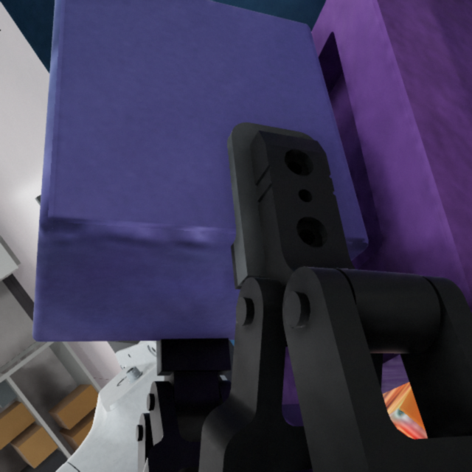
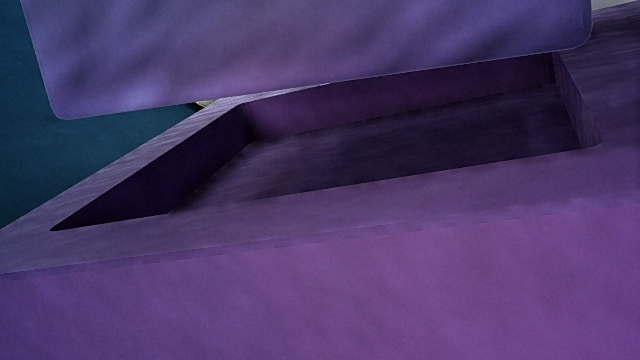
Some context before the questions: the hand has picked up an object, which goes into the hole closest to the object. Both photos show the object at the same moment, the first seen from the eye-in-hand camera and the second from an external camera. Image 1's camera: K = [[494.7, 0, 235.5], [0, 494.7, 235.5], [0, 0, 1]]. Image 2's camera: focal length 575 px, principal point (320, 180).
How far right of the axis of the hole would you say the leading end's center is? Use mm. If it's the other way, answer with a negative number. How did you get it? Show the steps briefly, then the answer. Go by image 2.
Leading end at (348, 60), hole at (342, 115)
Gap along the axis ≈ 8.7 mm
Pushed straight in, it lands at (360, 107)
Its miss has a component of 19.1 px right
Scale that way ≈ 5.51 px/mm
Offset = 19.1 / 5.51 = 3.5 mm
Answer: 3.5

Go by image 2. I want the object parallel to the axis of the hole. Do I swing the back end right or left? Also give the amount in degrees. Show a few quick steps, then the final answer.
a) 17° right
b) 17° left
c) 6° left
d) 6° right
Leading end at (348, 60)
10 mm back along its center line: (339, 3)
If it were straight, that would be at (334, 4)
The difference has a component of 5.5 px right
At about 5.76 px/mm, that's 5.5 / 5.76 = 1.0 mm
Its back end leans asin(1.0 / 10) = 6° that way, so its leading end points left
Answer: c

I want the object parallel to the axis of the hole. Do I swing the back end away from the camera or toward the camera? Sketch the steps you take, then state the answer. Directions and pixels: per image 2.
If it were straight, the object would be seen about 83° from end-on
It's seen about 86° from end-on
Its back end leans 86 - 83 = 3° away from the camera, so its leading end points toward the camera
Answer: toward

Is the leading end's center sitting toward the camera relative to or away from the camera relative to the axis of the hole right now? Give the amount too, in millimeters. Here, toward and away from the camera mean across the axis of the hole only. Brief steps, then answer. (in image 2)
Image 2: leading end at (348, 60), hole at (342, 115)
Image 1: leading end at (282, 194), hole at (302, 197)
Let g be the gap along the axis, d the offset away from image 2's camera, and s the offset to the right in image 2
s ≈ 3.5 mm
In image 2 it looks 9.1 mm out along the axis: 0.98 g + 0.22 d = 9.1
In image 1 it looks -0.2 mm across the axis (down is positive): -0.8 d + 0.6 s = -0.2
Solving: g = 8.6 mm, d = 2.9 mm
Answer: away, 2.9 mm

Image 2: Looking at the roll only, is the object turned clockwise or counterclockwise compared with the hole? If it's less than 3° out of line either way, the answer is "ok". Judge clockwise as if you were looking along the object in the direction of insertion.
ok
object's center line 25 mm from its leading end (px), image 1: (206, 186)
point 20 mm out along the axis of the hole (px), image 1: (244, 190)
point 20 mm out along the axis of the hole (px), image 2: (312, 3)
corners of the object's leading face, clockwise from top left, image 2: (50, 123), (249, 65), (554, 17), (594, 48)
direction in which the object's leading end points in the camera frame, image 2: [0.17, 0.95, 0.26]
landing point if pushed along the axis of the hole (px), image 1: (308, 197)
